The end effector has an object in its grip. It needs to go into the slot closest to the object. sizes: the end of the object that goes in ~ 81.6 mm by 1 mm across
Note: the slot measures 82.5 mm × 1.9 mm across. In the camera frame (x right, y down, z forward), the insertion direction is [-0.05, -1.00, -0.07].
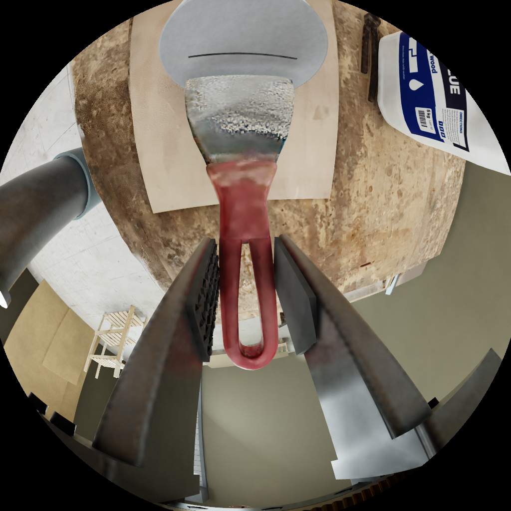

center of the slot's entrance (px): [243, 53]
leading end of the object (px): [239, 75]
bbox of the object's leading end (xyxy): [186, 74, 291, 80]
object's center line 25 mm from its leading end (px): [239, 92]
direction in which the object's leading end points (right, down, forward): [-0.05, -1.00, 0.00]
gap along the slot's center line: 13.8 mm
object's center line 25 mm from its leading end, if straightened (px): [239, 94]
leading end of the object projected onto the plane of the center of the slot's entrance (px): [239, 66]
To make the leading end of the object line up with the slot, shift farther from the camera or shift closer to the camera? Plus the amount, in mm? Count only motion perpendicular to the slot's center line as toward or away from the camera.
13.8 mm closer
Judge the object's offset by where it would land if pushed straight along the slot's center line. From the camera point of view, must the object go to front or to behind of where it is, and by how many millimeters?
To front, 13.8 mm
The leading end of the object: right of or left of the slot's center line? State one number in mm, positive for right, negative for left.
-3.5
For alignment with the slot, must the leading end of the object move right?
yes
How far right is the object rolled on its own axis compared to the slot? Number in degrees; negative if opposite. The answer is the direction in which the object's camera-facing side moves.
-1
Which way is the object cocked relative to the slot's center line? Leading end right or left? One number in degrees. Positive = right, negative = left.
0
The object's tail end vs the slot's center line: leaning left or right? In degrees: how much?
0°
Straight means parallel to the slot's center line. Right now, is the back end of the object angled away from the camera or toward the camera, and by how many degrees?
Toward the camera, 4 degrees
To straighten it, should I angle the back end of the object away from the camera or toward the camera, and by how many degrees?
Away from the camera, 4 degrees
